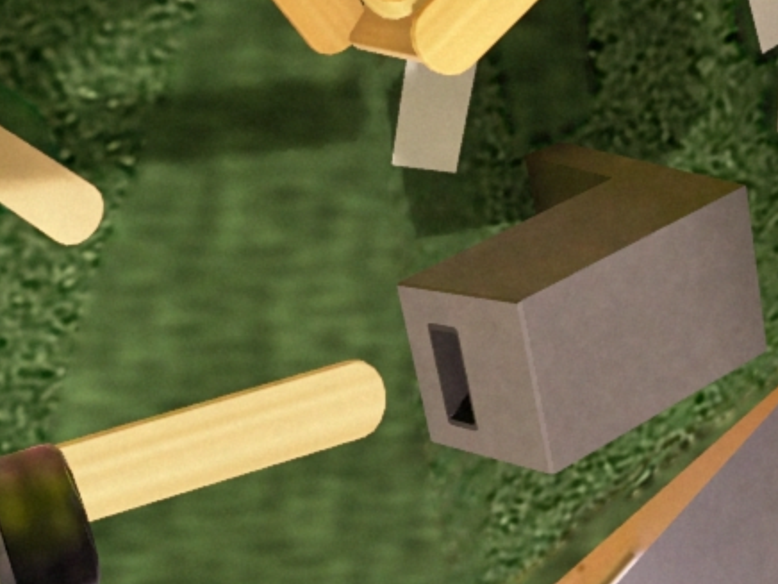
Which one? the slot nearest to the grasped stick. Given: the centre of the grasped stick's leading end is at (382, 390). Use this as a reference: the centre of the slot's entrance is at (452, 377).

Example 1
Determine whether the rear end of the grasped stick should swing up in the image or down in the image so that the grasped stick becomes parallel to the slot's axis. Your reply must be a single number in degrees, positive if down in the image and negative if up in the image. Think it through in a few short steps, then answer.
Leading end at (382, 390)
30 mm back along its center line: (163, 456)
If it were straight, that would be at (185, 493)
The difference has a component of 43.4 px up in the image
At about 8.62 px/mm, that's 43.4 / 8.62 = 5.0 mm
Its rear end leans asin(5.0 / 30) = 10° that way, so its leading end points down in the image
Answer: 10

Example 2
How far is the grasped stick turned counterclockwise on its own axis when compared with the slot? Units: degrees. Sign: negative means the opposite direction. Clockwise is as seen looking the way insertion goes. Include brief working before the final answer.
Across its leading end, its midline runs from (378, 361) to (385, 419)
Matched to the slot, that would run from (379, 362) to (385, 419)
So it's rolled about 1° counterclockwise
Answer: 1

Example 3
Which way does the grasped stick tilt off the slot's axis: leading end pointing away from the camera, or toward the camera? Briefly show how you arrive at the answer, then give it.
If it were straight, the grasped stick would be seen about 57° from end-on
It's seen about 61° from end-on
Its rear end leans 61 - 57 = 4° away from the camera, so its leading end points toward the camera
Answer: toward

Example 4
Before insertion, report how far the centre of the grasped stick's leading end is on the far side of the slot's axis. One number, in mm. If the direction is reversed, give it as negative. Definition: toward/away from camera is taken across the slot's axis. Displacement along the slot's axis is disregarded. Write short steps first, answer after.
Leading end at (382, 390), slot at (452, 377)
Gap along the axis ≈ 13.2 mm
Pushed straight in, it lands at (461, 349)
Its miss has a component of 20.9 px toward the camera
Scale that way ≈ 4.65 px/mm
Offset = 20.9 / 4.65 = 4.5 mm
Answer: -4.5

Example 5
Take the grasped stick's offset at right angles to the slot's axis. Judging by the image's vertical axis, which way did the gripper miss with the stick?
Up

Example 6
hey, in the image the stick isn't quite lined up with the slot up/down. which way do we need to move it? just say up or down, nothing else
down
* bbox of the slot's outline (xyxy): [429, 328, 475, 425]
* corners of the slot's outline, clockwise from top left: (429, 328), (456, 333), (475, 425), (449, 418)
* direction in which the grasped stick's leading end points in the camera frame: [0.90, -0.27, 0.33]
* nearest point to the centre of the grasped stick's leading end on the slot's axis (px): (374, 418)
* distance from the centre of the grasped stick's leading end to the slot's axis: 5.2 mm
